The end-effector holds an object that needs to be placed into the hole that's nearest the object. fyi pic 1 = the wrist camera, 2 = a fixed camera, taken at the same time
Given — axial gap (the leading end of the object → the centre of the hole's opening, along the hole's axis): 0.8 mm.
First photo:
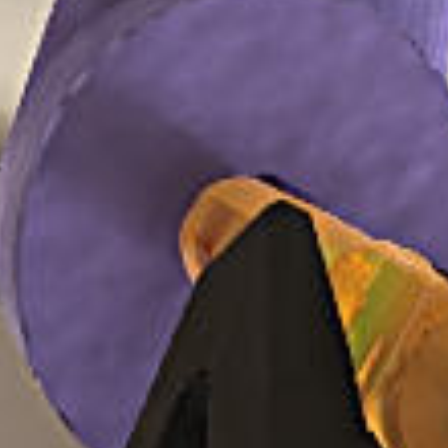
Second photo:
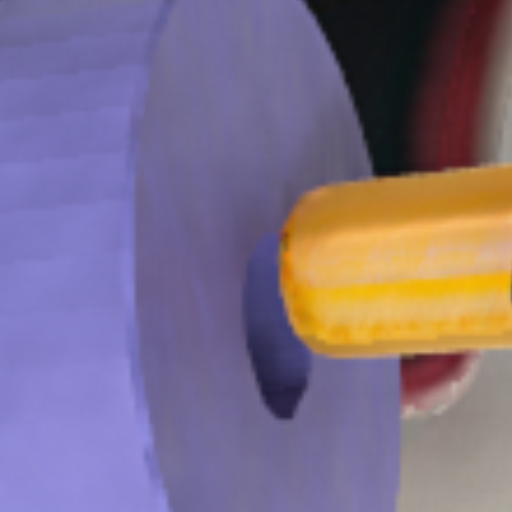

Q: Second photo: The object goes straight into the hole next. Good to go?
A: Not yet. Move the object 3.5 mm toward the bottom of the picture and 3.0 mm to the near side. Then guide it straight in.
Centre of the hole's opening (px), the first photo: (266, 239)
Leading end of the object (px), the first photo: (229, 233)
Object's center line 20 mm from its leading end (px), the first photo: (301, 281)
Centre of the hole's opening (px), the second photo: (277, 326)
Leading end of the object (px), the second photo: (297, 275)
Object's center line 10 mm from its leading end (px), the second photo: (427, 263)
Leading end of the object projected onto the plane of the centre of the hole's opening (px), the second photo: (287, 276)
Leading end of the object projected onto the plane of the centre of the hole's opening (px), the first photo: (227, 231)
